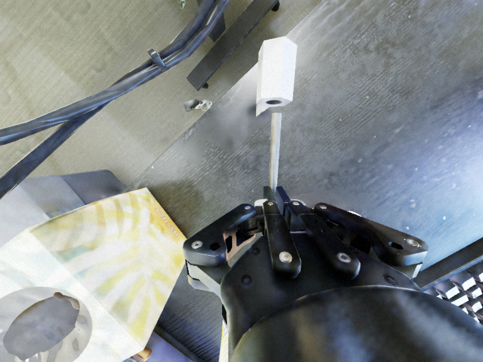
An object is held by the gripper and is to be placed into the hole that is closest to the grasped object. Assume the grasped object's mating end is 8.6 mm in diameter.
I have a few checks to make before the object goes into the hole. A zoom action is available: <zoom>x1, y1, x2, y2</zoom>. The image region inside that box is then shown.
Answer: <zoom>230, 60, 330, 160</zoom>
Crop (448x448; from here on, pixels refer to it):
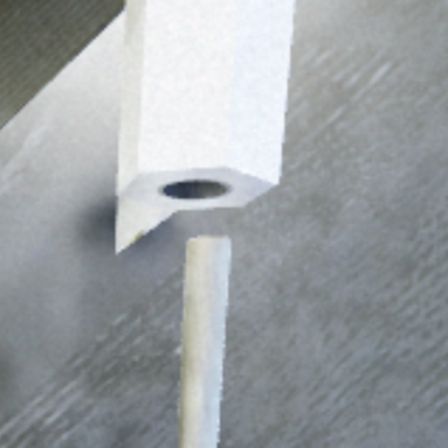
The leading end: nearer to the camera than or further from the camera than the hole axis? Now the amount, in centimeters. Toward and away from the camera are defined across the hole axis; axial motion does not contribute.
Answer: 0.5 cm nearer
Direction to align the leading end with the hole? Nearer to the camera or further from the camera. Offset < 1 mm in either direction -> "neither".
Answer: Further
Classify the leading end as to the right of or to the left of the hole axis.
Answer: Right
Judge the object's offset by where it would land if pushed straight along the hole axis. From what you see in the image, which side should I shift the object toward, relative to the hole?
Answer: The left
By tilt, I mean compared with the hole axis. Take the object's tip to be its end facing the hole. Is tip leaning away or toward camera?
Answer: toward
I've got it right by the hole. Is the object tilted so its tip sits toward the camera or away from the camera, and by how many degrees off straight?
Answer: Tip toward the camera, 9°
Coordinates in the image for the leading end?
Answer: (208, 237)
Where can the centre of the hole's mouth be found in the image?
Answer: (194, 190)
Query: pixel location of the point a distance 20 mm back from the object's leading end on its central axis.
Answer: (202, 341)
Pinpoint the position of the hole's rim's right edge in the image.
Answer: (227, 189)
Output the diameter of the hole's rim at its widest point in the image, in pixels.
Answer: 66
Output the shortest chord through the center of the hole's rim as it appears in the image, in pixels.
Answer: 19
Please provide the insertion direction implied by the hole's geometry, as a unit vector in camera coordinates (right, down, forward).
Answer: [0.03, -0.98, -0.19]
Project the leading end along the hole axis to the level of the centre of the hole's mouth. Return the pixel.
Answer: (212, 183)
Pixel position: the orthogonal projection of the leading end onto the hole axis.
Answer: (191, 243)
